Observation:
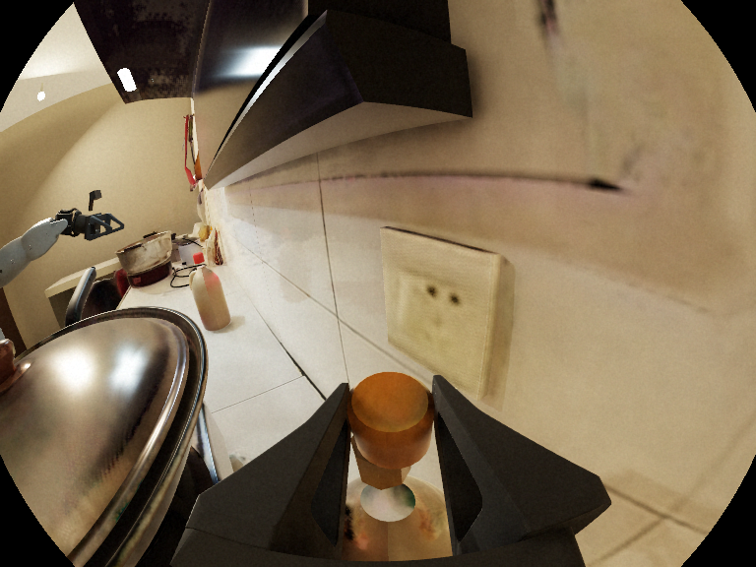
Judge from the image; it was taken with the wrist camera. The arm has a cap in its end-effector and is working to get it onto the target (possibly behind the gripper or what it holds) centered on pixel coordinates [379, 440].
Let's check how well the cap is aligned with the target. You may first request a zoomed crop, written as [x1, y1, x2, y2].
[320, 350, 480, 510]
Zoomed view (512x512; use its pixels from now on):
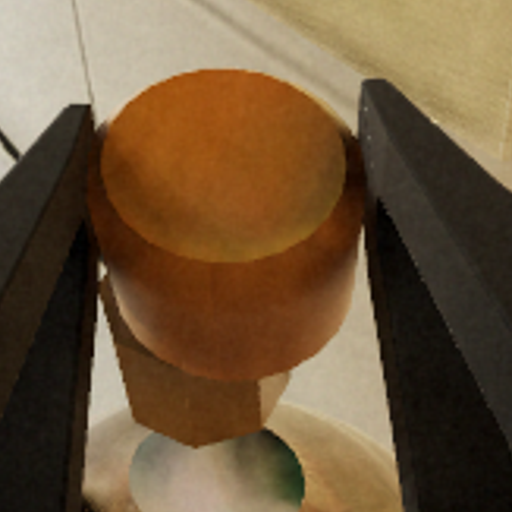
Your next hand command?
Swing the cap's top 2 degrees left and 9 degrees away from the camera, pivoting on its bottom. Shift the cap 6.2 mm left and 3.1 mm away from the camera. Then slide it straight on.
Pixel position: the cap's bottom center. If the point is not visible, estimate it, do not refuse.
[233, 273]
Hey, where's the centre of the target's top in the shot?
[191, 290]
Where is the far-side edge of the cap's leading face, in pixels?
[222, 177]
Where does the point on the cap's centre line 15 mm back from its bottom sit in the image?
[235, 218]
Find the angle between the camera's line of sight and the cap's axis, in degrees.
29
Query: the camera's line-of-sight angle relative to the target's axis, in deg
37
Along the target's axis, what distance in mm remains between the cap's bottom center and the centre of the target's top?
7.0 mm
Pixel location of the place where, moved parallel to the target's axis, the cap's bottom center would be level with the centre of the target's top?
[235, 302]
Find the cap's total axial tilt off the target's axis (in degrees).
9
